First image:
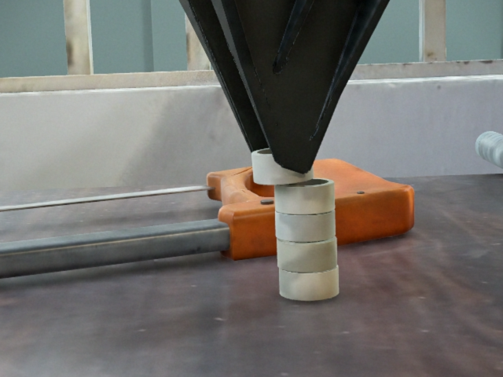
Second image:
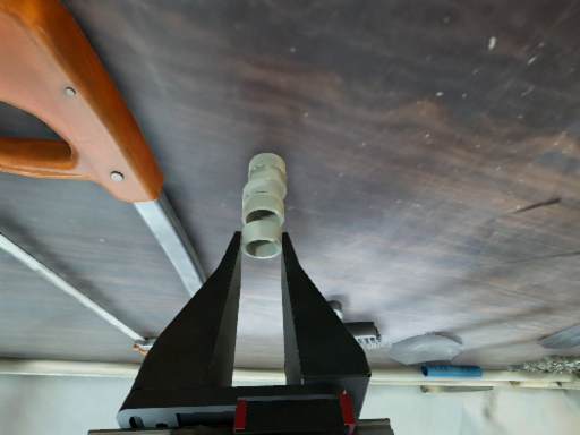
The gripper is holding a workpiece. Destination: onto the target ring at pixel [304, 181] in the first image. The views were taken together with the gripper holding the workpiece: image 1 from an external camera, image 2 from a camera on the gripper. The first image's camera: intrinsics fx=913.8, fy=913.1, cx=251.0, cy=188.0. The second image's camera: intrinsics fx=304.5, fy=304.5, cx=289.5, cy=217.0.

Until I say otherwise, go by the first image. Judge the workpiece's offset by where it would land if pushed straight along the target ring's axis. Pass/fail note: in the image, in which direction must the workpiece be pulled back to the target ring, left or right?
Right

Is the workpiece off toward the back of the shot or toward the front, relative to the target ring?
Toward the front

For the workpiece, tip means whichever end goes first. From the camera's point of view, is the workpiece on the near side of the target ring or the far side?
The near side.

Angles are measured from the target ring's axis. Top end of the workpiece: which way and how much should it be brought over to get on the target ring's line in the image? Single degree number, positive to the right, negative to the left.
3°
